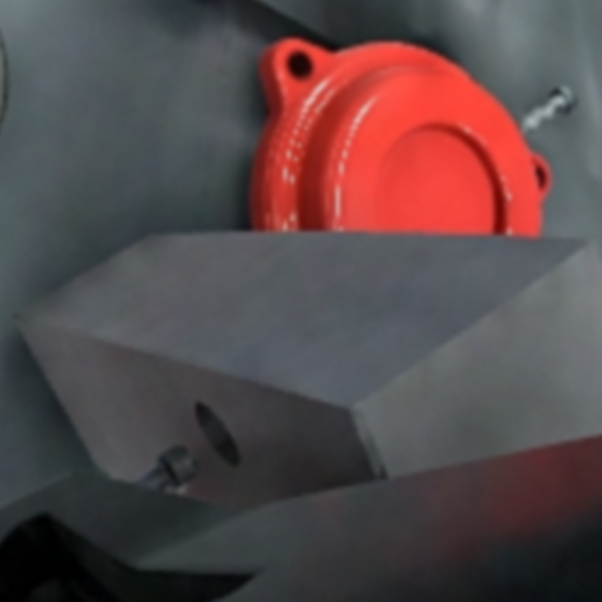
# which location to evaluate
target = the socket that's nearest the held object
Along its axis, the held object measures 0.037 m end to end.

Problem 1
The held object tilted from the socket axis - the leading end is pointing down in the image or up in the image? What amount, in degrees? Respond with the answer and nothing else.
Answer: 0°
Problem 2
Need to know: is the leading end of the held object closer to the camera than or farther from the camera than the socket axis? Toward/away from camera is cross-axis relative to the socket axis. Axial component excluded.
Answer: Farther
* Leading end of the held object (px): (188, 459)
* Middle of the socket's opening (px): (217, 434)
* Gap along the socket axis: 2 mm
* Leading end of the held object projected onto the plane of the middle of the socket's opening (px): (201, 450)
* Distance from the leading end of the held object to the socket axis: 8 mm
